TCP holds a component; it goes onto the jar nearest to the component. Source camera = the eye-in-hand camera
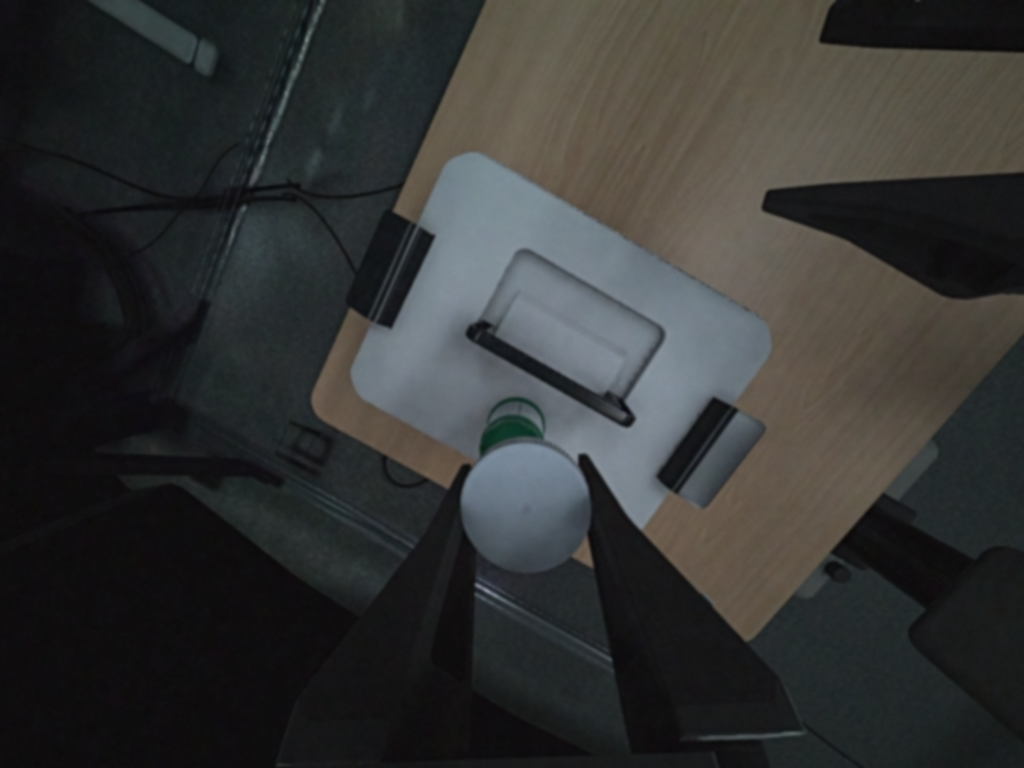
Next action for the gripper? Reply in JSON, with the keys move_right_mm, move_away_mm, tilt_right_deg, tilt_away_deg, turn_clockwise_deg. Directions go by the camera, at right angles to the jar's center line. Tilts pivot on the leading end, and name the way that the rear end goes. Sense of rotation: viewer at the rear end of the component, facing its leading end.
{"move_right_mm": -8.0, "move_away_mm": 12.8, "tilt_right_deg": 2, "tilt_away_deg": 10, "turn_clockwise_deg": 0}
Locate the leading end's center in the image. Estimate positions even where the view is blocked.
(526, 498)
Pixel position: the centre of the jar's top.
(511, 453)
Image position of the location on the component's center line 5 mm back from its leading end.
(525, 503)
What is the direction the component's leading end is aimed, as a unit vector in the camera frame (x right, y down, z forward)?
[0.08, -0.01, 1.00]
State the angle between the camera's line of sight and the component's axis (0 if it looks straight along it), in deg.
19 degrees
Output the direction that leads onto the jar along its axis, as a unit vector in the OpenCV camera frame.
[0.06, -0.19, 0.98]
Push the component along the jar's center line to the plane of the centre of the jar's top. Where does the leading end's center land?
(529, 432)
